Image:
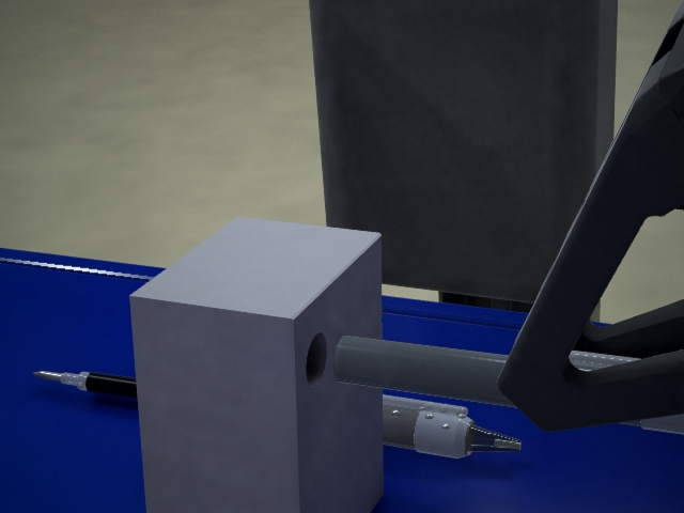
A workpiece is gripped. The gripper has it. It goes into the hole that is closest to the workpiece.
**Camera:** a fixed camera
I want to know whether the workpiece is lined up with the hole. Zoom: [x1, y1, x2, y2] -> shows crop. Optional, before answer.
[260, 240, 520, 500]
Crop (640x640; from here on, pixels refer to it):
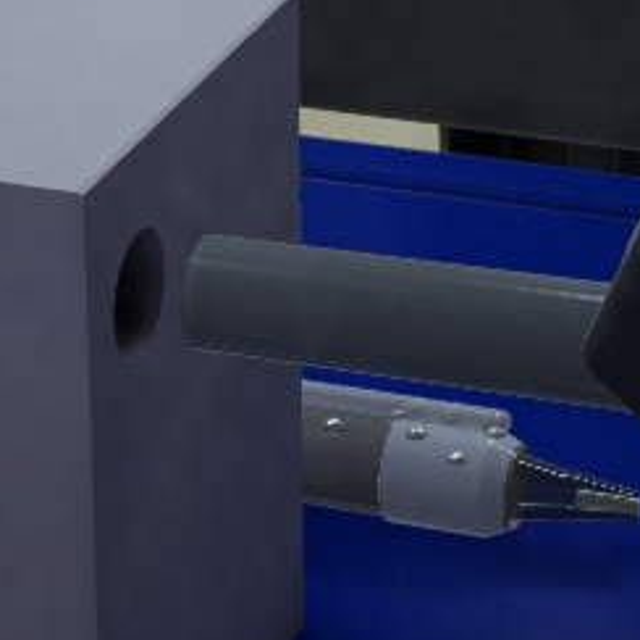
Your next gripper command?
Move the workpiece 1.0 mm toward the bottom of the picture and 1.3 mm away from the viewer. Then push it straight in.
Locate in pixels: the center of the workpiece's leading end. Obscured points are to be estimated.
(201, 291)
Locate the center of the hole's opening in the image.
(139, 293)
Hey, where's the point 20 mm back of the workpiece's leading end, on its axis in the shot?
(423, 321)
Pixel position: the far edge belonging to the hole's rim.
(163, 297)
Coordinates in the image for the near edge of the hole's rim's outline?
(115, 290)
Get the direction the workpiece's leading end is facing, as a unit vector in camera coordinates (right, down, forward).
[-0.94, -0.10, 0.34]
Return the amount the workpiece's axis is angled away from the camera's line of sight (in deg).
71°
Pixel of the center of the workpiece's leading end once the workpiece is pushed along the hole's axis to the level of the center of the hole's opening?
(136, 281)
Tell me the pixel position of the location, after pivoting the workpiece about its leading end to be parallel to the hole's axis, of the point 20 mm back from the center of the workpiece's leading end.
(423, 325)
